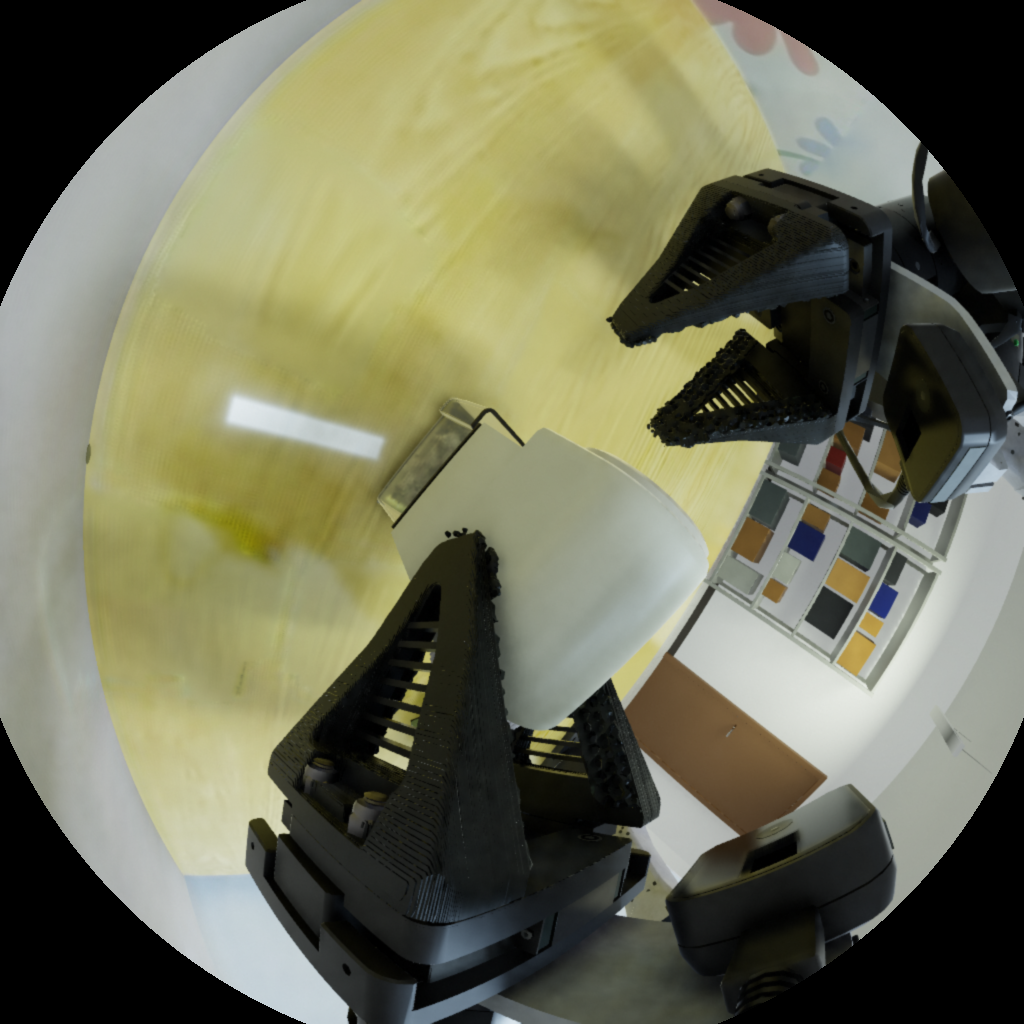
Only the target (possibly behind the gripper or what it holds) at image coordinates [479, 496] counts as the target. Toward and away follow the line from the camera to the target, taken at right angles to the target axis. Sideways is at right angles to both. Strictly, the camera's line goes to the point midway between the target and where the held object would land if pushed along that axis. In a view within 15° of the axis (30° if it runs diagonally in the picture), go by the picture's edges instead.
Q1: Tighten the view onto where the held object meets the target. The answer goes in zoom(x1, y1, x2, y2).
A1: zoom(140, 320, 660, 840)
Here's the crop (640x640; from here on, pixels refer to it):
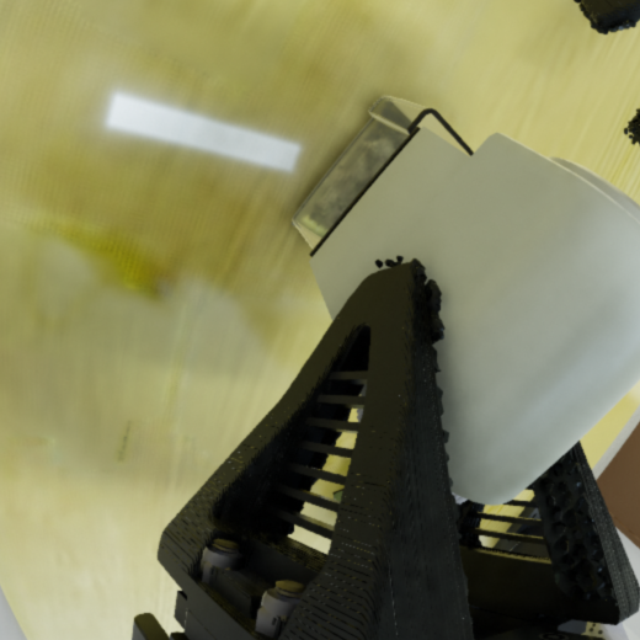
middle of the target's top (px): [417, 217]
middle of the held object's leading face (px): [418, 234]
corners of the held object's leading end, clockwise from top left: [419, 123], [514, 214], [419, 322], [306, 257]
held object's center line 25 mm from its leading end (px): [455, 277]
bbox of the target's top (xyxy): [308, 103, 506, 311]
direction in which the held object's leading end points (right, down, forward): [-0.45, -0.45, 0.77]
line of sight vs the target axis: 40°
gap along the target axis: 9 mm
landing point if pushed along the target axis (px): [404, 222]
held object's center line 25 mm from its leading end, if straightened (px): [467, 274]
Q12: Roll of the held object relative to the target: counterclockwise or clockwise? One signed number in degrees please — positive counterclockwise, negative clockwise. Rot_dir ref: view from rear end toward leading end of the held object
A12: 1
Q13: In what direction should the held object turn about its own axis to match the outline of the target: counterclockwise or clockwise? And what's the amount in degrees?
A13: 1° clockwise
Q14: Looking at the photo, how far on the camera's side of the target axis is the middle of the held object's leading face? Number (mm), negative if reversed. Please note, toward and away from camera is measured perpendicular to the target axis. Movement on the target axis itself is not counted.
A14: 3
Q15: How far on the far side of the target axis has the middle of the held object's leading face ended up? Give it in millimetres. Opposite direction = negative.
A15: -3
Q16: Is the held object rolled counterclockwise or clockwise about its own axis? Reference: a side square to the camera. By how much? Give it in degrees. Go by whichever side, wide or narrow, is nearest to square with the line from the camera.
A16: 10° counterclockwise
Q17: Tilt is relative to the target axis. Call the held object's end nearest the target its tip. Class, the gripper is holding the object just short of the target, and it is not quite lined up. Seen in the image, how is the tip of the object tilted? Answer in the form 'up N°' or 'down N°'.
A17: up 5°
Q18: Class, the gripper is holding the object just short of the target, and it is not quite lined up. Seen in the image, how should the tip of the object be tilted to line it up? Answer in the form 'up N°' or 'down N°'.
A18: down 5°
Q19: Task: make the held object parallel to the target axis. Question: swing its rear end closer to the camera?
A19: no
